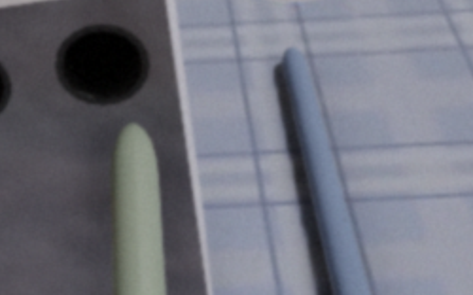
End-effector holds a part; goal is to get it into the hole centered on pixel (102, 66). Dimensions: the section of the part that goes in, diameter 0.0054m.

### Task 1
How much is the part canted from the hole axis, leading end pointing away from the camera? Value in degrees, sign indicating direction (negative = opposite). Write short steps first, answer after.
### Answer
Leading end at (132, 125)
10 mm back along its center line: (135, 197)
If it were straight, that would be at (134, 182)
The difference has a component of 16.8 px further from the camera
At about 7.14 px/mm, that's 16.8 / 7.14 = 2.4 mm
Its back end leans asin(2.4 / 10) = 14° that way, so its leading end points nearer to the camera
Answer: -14
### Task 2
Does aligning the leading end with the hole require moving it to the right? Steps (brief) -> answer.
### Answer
Leading end at (132, 125), hole at (102, 66)
Gap along the axis ≈ 1.6 mm
Pushed straight in, it lands at (132, 117)
Its miss has a component of 28.8 px to the right
Scale that way ≈ 8.92 px/mm
Offset = 28.8 / 8.92 = 3.2 mm
Answer: no
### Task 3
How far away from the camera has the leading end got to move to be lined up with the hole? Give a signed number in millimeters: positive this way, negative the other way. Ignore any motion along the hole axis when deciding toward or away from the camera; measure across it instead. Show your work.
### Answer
Leading end at (132, 125), hole at (102, 66)
Gap along the axis ≈ 1.6 mm
Pushed straight in, it lands at (132, 117)
Its miss has a component of 51.9 px further from the camera
Scale that way ≈ 7.47 px/mm
Offset = 51.9 / 7.47 = 6.9 mm
Answer: -6.9
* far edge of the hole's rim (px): (103, 99)
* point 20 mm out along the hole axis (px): (101, 183)
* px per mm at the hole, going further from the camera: 7.8
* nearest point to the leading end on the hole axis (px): (102, 74)
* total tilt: 14 degrees
